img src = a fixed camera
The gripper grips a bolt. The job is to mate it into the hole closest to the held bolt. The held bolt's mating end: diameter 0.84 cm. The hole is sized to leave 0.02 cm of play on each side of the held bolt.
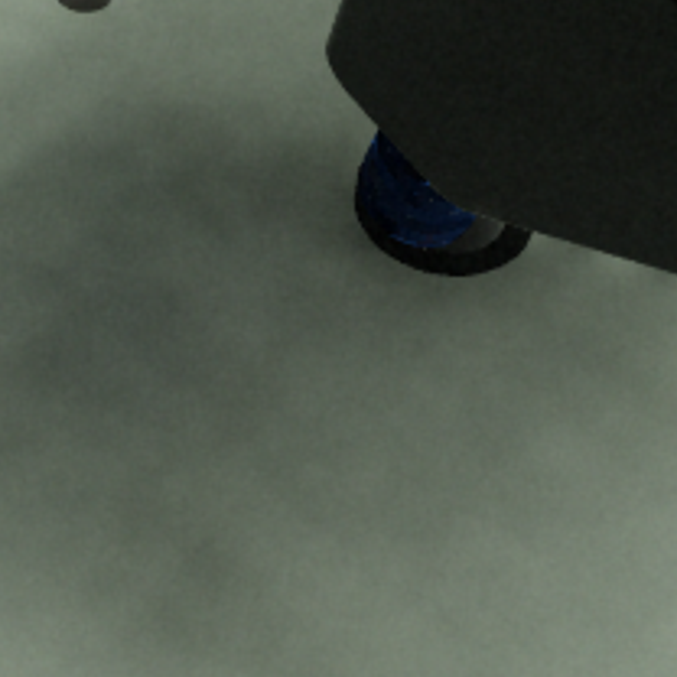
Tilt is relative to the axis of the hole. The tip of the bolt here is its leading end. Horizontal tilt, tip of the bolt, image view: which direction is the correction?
Right
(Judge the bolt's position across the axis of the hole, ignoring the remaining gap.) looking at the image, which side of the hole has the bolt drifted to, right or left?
left
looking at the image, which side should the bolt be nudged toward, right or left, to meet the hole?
right
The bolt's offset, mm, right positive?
-2 mm
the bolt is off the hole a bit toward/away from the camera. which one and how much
toward, 5 mm
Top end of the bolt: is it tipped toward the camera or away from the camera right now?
toward
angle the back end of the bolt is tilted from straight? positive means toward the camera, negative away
+11°
